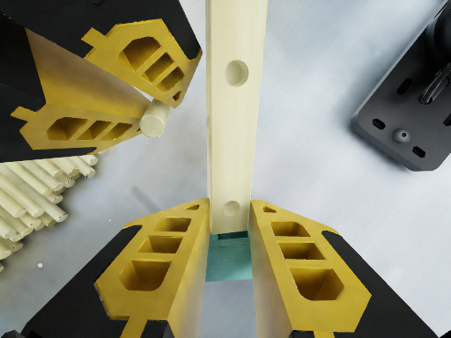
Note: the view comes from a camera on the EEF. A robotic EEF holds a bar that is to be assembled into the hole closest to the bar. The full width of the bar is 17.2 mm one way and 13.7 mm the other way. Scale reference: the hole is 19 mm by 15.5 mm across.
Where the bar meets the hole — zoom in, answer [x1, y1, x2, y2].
[110, 50, 360, 300]
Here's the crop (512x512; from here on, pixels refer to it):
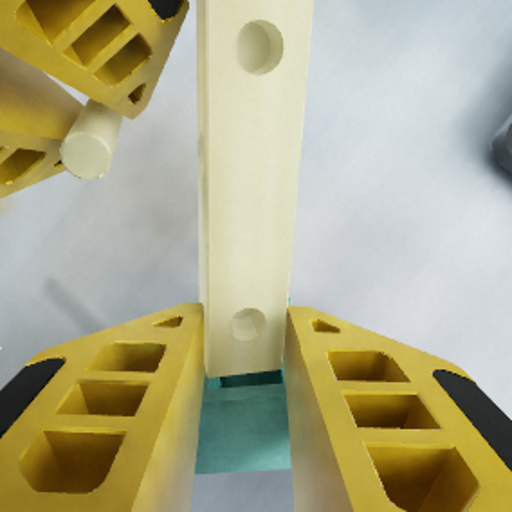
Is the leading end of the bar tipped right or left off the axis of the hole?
Left
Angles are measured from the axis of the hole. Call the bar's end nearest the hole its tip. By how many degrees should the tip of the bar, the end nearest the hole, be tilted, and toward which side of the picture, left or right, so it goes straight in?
9° to the right
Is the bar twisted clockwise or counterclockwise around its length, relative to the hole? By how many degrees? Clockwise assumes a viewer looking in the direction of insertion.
Counterclockwise, 13 degrees
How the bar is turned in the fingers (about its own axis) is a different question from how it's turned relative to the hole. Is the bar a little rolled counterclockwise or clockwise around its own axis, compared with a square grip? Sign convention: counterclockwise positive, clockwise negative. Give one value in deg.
13
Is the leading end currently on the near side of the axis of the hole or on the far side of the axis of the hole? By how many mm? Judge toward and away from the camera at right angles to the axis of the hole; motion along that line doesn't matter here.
Near side, 8.7 mm
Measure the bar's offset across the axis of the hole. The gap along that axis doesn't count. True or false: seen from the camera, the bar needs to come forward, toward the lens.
False
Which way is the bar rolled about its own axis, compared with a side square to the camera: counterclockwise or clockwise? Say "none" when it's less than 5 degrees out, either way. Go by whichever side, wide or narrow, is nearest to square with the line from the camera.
Counterclockwise
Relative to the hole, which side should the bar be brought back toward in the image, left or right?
Right
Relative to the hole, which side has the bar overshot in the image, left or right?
Left
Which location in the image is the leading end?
(239, 355)
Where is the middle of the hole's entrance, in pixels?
(245, 364)
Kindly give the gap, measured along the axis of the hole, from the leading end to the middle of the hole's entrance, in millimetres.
10.9 mm
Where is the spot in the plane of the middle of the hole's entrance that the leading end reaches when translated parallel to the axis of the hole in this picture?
(245, 389)
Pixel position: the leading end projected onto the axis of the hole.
(240, 332)
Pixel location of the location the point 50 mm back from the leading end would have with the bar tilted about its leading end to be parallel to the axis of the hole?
(204, 147)
